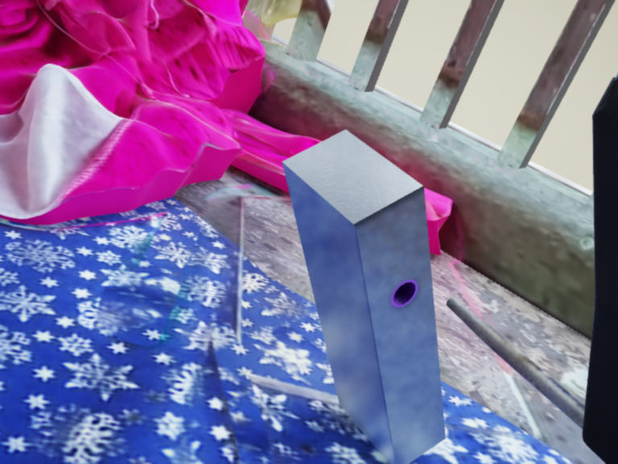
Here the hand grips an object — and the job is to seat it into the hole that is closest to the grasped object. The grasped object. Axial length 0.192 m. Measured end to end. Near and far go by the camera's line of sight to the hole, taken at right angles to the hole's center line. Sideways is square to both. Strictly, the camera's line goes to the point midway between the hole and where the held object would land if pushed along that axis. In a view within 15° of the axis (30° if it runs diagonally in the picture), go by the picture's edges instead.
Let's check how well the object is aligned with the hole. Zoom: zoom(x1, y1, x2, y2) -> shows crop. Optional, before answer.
zoom(360, 200, 550, 390)
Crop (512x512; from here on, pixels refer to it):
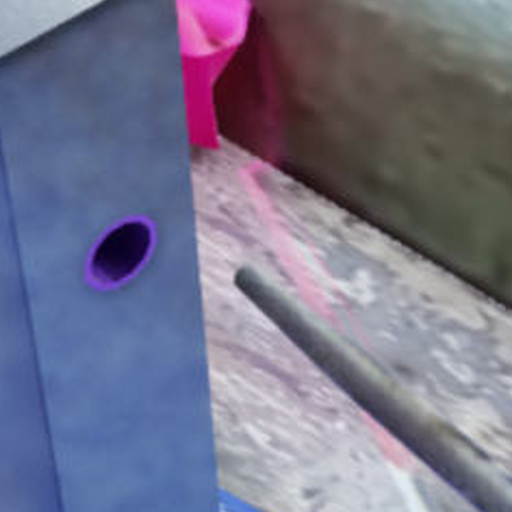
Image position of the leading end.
[239, 271]
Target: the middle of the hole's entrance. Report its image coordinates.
[120, 252]
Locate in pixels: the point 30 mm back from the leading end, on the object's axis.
[450, 454]
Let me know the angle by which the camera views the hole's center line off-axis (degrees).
54°
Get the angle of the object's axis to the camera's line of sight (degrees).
57°
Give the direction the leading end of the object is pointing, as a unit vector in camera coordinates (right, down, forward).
[-0.52, -0.50, 0.69]
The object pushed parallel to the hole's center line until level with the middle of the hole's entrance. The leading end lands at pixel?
[152, 196]
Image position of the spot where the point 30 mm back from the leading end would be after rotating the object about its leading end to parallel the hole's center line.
[449, 453]
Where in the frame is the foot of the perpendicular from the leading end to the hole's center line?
[205, 330]
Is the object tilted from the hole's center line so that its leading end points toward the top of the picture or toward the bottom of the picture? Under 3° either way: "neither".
neither
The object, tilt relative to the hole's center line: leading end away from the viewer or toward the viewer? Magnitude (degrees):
0°
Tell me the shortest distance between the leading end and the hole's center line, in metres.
0.0073 m
